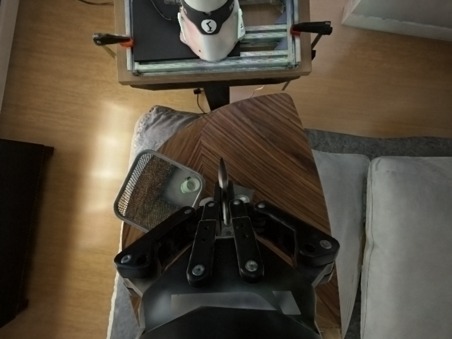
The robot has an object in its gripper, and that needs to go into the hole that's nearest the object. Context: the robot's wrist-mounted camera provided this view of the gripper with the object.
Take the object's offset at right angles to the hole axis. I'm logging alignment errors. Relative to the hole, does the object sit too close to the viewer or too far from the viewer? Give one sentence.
It sits too far from the viewer.
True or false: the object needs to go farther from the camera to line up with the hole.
False
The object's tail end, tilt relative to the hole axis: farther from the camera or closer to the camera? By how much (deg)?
1° closer
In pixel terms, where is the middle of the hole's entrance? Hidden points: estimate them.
(228, 234)
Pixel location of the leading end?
(227, 226)
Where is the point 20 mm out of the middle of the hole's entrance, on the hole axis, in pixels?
(228, 228)
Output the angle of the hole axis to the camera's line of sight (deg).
21
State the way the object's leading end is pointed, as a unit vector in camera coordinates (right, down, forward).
[0.05, 0.65, 0.76]
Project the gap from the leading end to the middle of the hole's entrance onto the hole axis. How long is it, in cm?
Unclear from this far: probably 0.00 to 2.50 cm. A closer look would settle it.
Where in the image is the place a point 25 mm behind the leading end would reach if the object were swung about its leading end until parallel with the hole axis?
(227, 217)
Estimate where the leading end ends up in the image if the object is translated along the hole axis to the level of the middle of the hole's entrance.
(228, 232)
